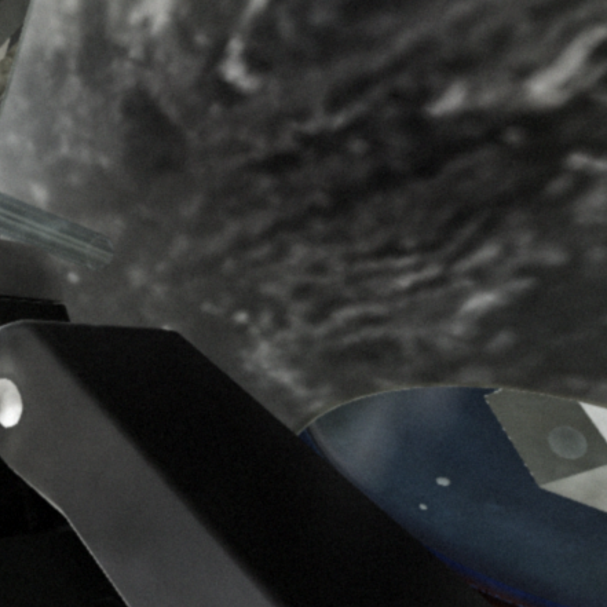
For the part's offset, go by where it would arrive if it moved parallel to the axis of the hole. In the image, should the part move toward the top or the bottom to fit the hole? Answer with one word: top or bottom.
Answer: top
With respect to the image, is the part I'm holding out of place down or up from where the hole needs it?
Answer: down
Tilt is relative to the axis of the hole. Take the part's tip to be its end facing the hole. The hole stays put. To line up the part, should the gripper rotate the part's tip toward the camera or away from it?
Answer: Rotate the tip 7° toward the camera.
